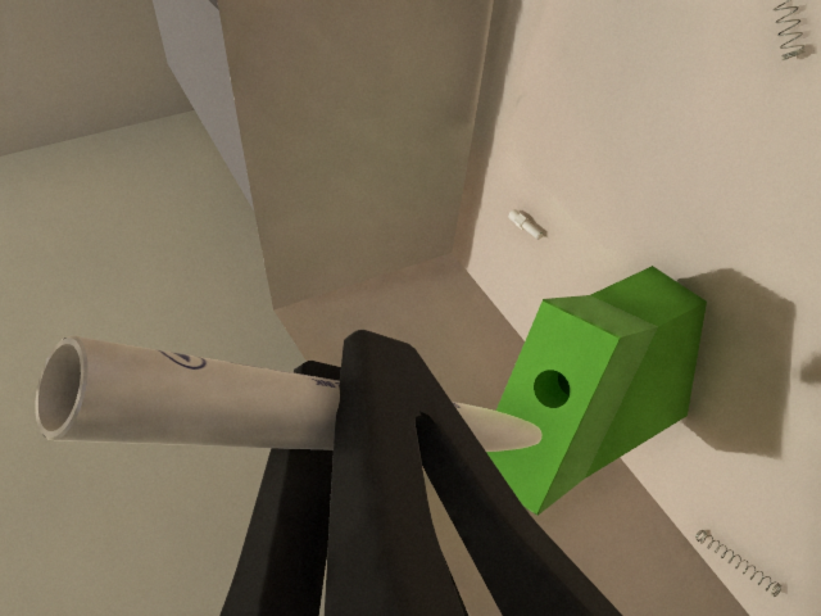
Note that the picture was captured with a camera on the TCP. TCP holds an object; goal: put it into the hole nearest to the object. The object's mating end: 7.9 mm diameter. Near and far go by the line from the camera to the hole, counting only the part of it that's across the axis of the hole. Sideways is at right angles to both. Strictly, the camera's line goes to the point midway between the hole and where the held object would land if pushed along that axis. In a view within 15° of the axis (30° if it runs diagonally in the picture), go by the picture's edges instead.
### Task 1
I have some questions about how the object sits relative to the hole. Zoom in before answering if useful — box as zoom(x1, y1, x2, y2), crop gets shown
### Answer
zoom(420, 280, 630, 490)
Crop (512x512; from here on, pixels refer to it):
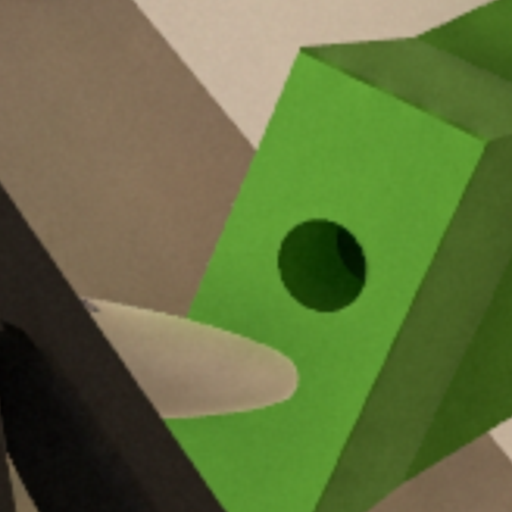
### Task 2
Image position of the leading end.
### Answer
(277, 377)
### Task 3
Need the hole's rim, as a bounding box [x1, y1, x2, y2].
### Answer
[277, 219, 366, 312]
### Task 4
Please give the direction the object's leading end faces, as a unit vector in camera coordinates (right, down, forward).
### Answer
[0.60, 0.21, 0.77]
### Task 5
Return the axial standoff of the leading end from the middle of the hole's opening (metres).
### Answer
0.013 m
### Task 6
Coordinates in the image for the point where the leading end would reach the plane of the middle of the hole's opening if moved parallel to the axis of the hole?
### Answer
(331, 350)
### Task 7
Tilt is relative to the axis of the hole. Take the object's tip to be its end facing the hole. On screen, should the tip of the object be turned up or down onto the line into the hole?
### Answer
up
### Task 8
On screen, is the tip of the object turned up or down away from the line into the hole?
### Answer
down
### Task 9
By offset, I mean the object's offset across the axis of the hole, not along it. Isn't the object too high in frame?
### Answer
No
